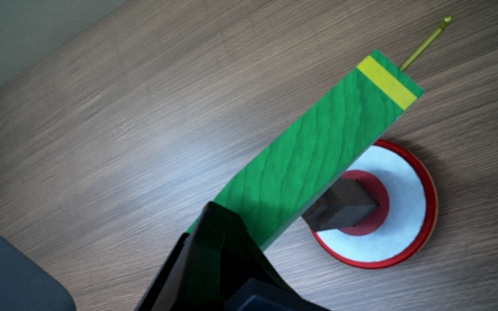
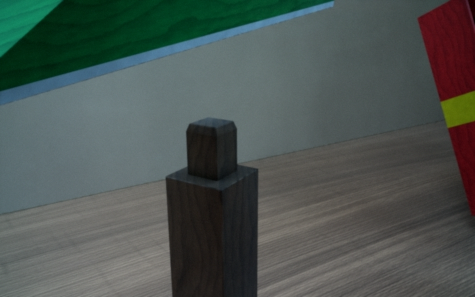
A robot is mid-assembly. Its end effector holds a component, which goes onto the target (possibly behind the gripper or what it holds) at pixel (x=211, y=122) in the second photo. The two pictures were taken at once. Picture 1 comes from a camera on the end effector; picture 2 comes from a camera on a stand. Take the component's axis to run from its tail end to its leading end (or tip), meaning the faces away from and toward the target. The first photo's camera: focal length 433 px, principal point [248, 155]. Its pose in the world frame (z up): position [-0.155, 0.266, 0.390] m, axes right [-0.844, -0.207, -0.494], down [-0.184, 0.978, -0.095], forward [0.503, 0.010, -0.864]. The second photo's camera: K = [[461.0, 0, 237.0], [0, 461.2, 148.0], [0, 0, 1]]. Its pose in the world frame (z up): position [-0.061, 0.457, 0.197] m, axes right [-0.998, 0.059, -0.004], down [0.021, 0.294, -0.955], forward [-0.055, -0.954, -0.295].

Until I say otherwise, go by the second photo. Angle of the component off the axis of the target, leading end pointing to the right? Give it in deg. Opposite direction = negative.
-6
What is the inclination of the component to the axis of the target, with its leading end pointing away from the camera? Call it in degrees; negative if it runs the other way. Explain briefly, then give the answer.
If it were straight, the component would be seen about 88° from end-on
It's seen about 76° from end-on
Its tail end leans 88 - 76 = 12° nearer to the camera, so its leading end points further from the camera
=> +12
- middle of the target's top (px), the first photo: [303, 203]
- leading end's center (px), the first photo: [274, 203]
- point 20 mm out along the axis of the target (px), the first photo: [288, 203]
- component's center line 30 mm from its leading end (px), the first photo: [249, 218]
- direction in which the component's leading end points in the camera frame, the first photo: [0.43, -0.12, 0.90]
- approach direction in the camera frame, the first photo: [0.49, 0.10, 0.86]
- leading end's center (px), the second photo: [205, 26]
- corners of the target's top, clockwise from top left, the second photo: [188, 123], [208, 116], [234, 120], [215, 127]
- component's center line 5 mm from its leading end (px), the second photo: [206, 12]
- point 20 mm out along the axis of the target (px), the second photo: [210, 68]
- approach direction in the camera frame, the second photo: [0.00, 0.96, 0.30]
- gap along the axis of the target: 34.5 mm
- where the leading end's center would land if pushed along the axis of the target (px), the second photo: [207, 122]
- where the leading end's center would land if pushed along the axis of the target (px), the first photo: [300, 203]
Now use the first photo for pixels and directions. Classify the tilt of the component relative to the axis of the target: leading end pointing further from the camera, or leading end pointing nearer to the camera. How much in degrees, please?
further, 4 degrees
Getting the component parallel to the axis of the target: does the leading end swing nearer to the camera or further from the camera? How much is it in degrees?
nearer, 4 degrees
